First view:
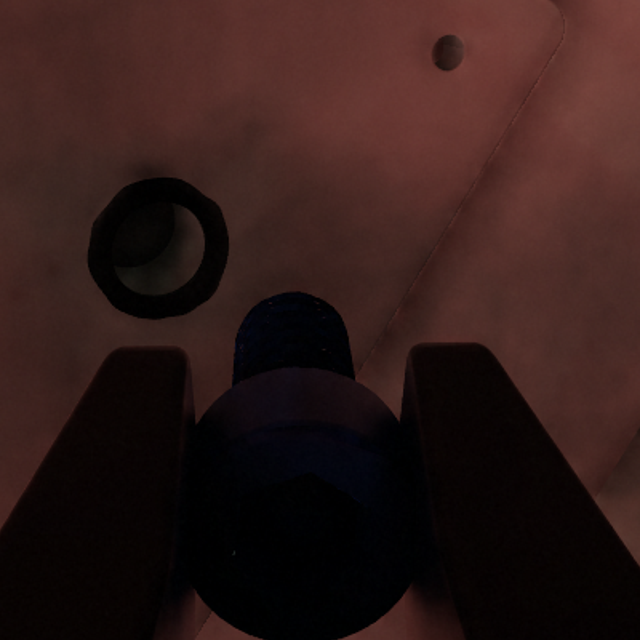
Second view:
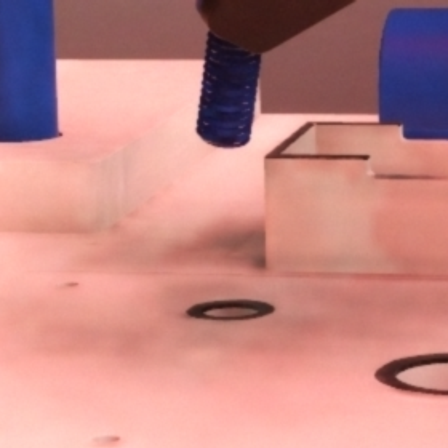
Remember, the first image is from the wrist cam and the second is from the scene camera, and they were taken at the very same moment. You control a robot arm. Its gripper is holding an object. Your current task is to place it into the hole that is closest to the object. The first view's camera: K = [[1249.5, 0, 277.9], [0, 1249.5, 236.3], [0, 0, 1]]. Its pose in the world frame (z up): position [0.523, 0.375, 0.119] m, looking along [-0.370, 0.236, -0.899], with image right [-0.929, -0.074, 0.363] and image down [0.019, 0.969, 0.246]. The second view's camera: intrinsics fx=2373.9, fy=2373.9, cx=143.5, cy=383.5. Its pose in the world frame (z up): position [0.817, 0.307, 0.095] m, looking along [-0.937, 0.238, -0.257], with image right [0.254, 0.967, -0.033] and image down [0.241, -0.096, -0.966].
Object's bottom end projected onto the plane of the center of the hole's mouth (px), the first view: [186, 251]
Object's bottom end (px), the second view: [222, 135]
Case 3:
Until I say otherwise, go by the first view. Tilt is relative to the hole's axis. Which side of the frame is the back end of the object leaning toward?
Left
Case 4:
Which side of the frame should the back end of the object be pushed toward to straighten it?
Right
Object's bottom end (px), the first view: [292, 342]
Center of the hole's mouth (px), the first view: [160, 250]
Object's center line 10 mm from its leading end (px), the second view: [230, 74]
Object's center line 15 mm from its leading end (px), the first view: [296, 431]
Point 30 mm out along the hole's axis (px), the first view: [283, 364]
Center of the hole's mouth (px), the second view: [230, 309]
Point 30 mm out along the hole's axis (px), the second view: [226, 106]
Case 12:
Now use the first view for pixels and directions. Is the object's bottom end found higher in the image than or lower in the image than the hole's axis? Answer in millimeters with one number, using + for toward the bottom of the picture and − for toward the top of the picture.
0.4
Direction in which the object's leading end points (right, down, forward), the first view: [-0.01, -0.27, 0.96]
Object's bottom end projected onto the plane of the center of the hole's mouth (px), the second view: [227, 306]
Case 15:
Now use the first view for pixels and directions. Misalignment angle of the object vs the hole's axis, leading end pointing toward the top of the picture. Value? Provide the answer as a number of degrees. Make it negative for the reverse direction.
0
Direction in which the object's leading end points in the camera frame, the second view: [-0.09, 0.82, 0.56]
